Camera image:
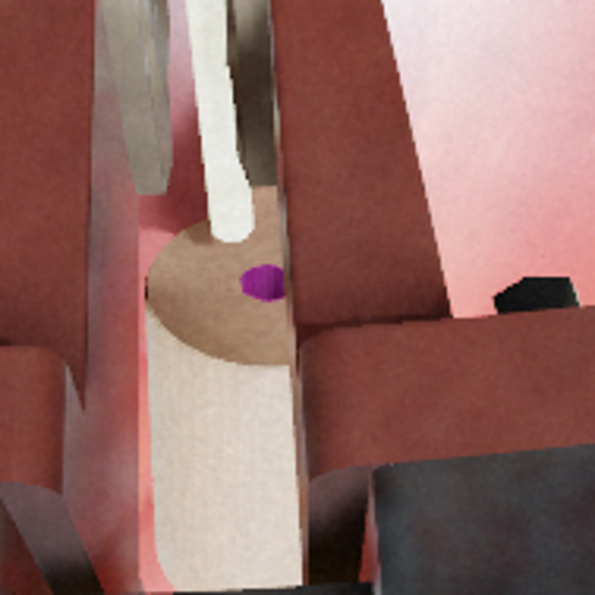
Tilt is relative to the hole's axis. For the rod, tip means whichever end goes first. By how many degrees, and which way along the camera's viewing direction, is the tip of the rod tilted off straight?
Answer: 15° away from the camera
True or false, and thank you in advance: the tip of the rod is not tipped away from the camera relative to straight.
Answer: False
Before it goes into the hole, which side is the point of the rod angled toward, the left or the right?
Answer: It's angled toward the right.
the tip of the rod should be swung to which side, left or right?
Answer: left
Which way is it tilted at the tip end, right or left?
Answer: right
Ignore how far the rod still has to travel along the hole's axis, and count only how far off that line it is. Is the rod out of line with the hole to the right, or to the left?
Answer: left
